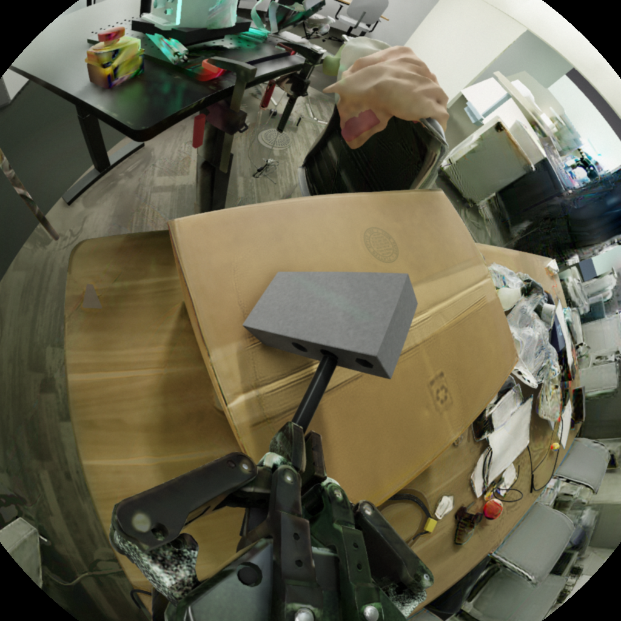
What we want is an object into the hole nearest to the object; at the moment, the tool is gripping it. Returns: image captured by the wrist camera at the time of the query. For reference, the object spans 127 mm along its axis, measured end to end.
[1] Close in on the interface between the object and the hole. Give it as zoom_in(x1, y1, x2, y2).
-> zoom_in(290, 330, 390, 430)
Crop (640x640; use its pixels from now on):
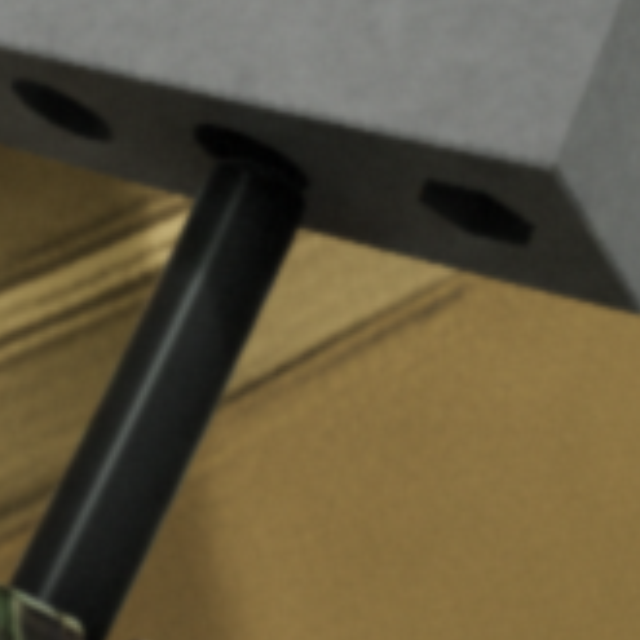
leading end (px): (264, 178)
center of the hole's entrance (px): (251, 159)
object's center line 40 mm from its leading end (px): (96, 535)
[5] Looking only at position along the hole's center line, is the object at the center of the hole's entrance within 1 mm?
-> yes
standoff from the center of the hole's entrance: 1 mm
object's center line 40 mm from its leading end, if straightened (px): (81, 531)
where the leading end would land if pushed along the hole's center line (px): (267, 172)
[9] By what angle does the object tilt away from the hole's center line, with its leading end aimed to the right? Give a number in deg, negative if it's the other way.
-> -2
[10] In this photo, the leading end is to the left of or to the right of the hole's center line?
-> right
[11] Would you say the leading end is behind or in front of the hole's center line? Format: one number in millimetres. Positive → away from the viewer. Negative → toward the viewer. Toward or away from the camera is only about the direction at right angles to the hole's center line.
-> +2
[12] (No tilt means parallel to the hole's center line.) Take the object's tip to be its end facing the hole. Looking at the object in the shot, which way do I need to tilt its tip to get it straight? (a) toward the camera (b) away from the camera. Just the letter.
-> a
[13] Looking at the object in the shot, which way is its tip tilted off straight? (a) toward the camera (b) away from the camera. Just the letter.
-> b
